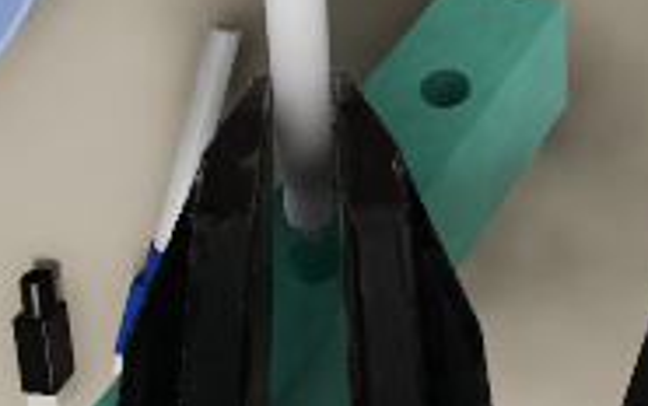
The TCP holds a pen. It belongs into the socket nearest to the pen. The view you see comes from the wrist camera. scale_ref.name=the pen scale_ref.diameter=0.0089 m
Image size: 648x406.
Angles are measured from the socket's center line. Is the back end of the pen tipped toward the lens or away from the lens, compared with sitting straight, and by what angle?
Away from the lens, 11°

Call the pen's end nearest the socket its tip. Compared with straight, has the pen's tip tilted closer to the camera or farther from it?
Closer to the camera.

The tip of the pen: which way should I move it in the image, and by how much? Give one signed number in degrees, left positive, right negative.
-12°

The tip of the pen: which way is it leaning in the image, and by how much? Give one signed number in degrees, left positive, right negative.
12°

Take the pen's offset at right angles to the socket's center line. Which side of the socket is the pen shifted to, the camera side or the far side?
The far side, 2.2 mm.
